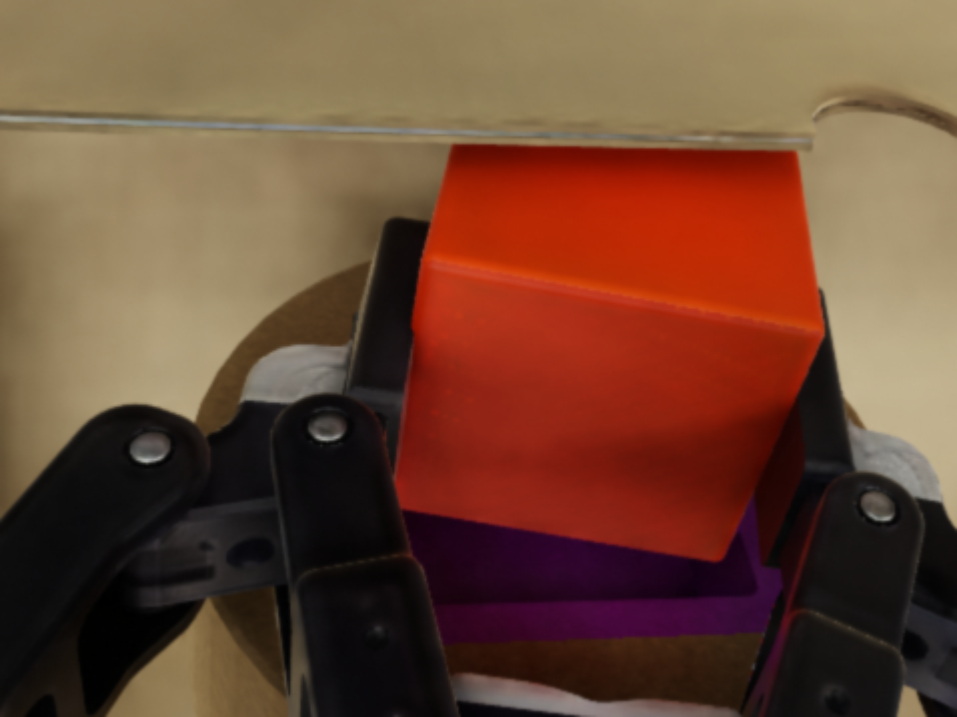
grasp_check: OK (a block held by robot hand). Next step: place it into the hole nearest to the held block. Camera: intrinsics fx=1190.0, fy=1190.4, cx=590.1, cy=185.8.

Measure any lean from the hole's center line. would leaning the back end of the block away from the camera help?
yes
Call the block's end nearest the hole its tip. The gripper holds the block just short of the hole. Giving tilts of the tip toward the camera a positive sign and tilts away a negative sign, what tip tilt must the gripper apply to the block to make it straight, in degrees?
+3°
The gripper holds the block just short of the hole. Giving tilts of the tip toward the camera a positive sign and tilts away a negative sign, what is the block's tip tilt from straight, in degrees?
-3°
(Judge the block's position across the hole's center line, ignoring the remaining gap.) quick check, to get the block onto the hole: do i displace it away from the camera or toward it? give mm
toward the camera, 5.4 mm
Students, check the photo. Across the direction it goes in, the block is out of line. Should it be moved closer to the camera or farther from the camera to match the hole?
Closer
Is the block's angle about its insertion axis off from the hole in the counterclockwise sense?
No.
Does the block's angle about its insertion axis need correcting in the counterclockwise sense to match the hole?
Yes.
